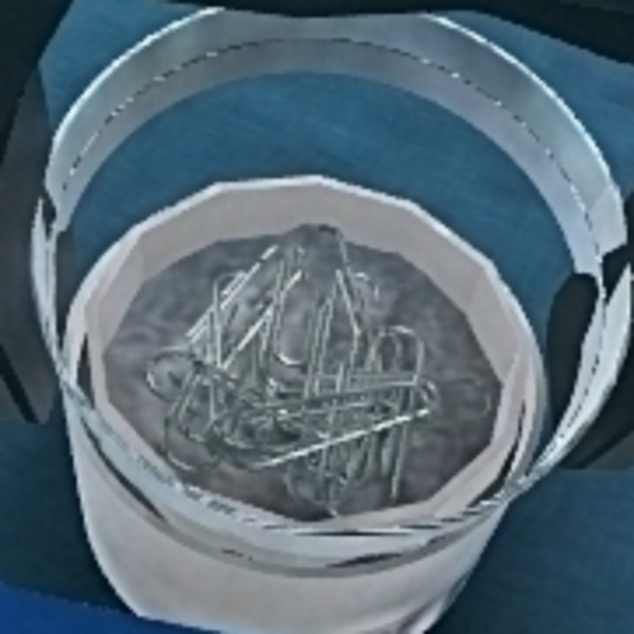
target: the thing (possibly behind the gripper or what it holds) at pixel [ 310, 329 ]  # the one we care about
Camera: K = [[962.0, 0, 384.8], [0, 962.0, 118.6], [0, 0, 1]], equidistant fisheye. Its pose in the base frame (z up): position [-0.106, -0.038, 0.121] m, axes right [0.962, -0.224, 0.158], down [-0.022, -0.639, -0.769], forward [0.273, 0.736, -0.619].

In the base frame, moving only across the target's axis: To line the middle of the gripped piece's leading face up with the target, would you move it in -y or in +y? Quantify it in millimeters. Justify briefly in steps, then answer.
Move right ≈ -0.8 mm, along [0.95, -0.31, 0.00]
Move away from the camera ≈ 0.0 mm, along [0.31, 0.95, 0.00]
y: -0.8 × -0.31 + 0.0 × 0.95 = 0.2 mm
Answer: 0.2 mm +y
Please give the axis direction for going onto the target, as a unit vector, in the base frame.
[0.00, 0.00, -1.00]
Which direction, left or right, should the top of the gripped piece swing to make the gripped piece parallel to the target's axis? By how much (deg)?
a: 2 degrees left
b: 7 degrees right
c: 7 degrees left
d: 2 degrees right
a
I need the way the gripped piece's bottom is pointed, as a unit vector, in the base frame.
[0.04, 0.26, -0.96]
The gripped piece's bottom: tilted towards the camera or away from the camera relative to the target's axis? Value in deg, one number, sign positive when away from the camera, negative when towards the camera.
15
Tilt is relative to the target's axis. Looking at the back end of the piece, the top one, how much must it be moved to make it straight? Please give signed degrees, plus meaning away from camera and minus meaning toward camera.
+15°
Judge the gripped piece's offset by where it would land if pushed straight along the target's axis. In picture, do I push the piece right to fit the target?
No
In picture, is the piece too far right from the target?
Yes
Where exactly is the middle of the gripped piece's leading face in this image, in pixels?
(326, 286)
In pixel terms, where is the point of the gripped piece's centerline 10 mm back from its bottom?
(338, 242)
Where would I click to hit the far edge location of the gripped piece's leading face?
(365, 78)
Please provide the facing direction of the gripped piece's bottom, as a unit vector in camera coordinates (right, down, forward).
[-0.17, 0.57, 0.80]
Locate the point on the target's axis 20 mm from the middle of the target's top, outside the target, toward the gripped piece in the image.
(332, 201)
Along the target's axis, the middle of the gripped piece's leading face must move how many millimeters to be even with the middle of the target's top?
7.7 mm
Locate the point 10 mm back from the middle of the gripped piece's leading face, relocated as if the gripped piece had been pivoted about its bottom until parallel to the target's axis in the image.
(338, 220)
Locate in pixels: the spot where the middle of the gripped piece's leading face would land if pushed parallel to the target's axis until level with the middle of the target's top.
(318, 331)
